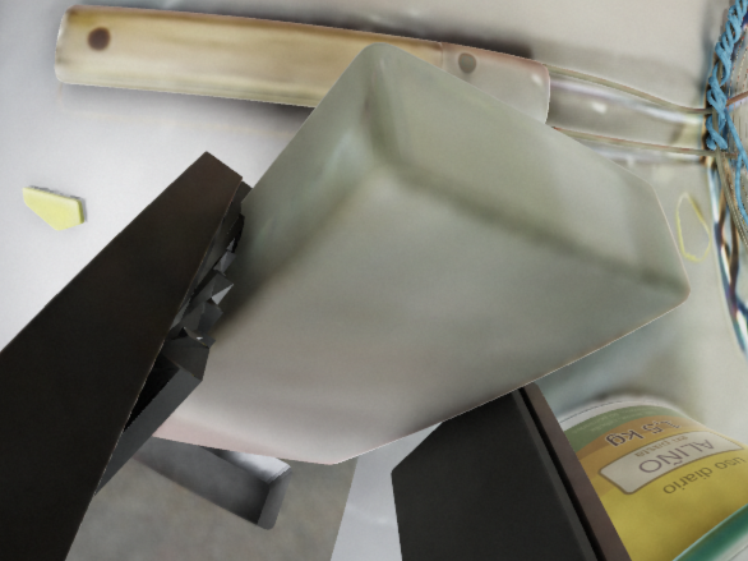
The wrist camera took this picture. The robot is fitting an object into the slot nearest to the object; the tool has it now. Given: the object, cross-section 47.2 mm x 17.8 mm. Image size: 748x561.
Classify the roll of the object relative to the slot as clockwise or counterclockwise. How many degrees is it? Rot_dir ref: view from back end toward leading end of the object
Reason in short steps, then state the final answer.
Across its leading end, its midline runs from [226, 451] to [231, 368]
Matched to the slot, that would run from [210, 445] to [246, 374]
So it's rolled about 22° counterclockwise
Answer: 22 degrees counterclockwise
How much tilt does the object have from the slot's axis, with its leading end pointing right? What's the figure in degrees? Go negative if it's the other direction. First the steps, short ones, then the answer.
Leading end at [228, 409]
50 mm back along its center line: [378, 310]
If it were straight, that would be at [364, 254]
The difference has a component of 14.1 px right
At about 6.54 px/mm, that's 14.1 / 6.54 = 2.2 mm
Its back end leans asin(2.2 / 50) = 3° that way, so its leading end points left
Answer: -3
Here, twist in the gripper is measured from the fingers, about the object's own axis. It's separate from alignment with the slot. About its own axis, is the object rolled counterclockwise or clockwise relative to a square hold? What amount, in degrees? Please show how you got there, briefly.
Across its leading end, its midline runs from [226, 451] to [231, 368]
Square in the fingers, that would run from [210, 446] to [245, 373]
So it's rolled about 21° counterclockwise
Answer: 21 degrees counterclockwise
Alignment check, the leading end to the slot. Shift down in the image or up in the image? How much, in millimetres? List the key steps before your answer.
Leading end at [228, 409], slot at [192, 451]
Gap along the axis ≈ 23.3 mm
Pushed straight in, it lands at [190, 451]
Its miss has a component of 1.2 px down in the image
Scale that way ≈ 3.93 px/mm
Offset = 1.2 / 3.93 = 0.3 mm
Answer: 0.3 mm up
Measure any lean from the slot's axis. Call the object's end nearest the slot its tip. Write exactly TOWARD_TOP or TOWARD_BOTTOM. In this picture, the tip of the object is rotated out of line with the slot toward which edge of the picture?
TOWARD_TOP
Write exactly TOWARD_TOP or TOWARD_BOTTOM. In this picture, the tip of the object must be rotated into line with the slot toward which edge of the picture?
TOWARD_BOTTOM
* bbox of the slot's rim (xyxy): [81, 367, 294, 532]
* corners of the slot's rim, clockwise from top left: [119, 367], [294, 467], [271, 532], [81, 427]
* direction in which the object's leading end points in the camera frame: [-0.51, 0.53, 0.68]
